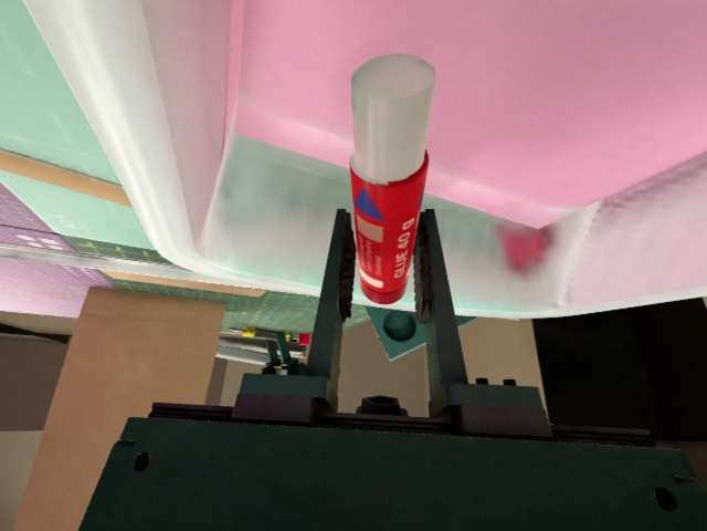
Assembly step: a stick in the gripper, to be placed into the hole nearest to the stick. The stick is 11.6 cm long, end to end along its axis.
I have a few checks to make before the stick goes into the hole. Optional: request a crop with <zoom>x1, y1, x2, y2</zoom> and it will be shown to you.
<zoom>240, 110, 490, 360</zoom>
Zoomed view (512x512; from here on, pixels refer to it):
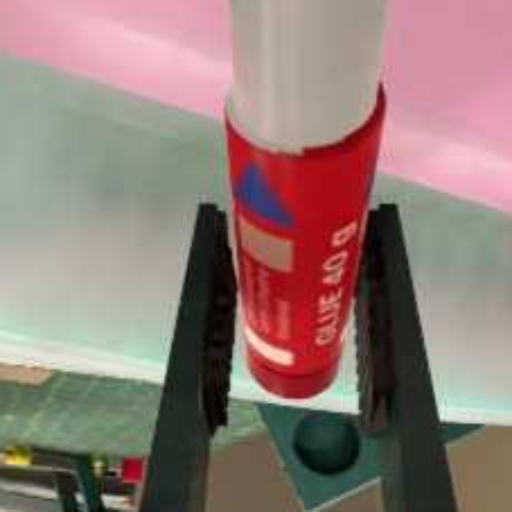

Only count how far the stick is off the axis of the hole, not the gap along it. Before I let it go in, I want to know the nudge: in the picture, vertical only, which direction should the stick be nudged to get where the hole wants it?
Down

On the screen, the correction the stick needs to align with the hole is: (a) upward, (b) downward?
(b) downward

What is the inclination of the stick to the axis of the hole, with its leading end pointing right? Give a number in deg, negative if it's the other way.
-1.1

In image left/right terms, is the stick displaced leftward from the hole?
Yes

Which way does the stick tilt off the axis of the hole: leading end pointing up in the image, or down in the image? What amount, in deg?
12.0° down

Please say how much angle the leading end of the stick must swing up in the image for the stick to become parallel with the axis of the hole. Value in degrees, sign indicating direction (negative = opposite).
12.0
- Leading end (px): [292, 356]
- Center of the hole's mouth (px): [325, 439]
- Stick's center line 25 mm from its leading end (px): [289, 307]
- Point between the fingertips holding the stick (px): [295, 242]
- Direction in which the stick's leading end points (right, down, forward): [0.11, 0.55, 0.83]
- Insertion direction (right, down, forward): [0.13, 0.36, 0.92]

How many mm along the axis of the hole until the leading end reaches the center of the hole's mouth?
Unclear when looking along the axis: probably 83 to 112 mm. A look from the side would help.
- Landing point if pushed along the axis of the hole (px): [302, 428]
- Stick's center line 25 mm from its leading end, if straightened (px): [288, 325]
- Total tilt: 12.0°
